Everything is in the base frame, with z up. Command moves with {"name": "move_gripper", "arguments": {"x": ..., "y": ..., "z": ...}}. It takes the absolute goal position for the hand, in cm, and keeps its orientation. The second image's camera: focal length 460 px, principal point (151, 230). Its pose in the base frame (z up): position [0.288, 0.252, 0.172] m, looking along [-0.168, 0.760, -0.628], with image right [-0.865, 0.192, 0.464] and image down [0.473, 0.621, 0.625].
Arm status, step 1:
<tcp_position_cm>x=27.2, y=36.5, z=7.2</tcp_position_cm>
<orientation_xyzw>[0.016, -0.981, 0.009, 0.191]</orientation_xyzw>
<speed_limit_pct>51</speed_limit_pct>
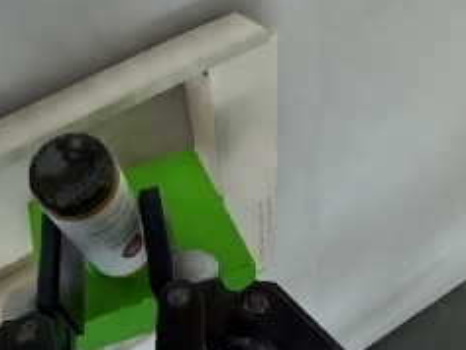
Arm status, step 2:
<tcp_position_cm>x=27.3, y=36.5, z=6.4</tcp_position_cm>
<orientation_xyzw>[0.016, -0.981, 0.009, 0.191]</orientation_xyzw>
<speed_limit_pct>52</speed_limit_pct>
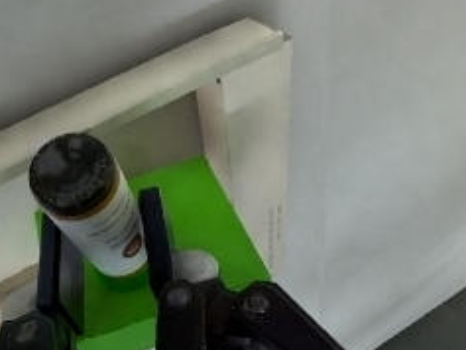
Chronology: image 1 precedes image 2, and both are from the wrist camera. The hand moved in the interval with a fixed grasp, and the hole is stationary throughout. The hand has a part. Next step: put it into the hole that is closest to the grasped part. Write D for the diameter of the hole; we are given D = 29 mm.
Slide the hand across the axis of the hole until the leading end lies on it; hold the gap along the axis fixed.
{"name": "move_gripper", "arguments": {"x": 27.4, "y": 36.5, "z": 6.1}}
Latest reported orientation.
[0.016, -0.981, 0.009, 0.191]
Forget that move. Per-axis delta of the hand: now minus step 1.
x=0.1, y=0.0, z=-0.8
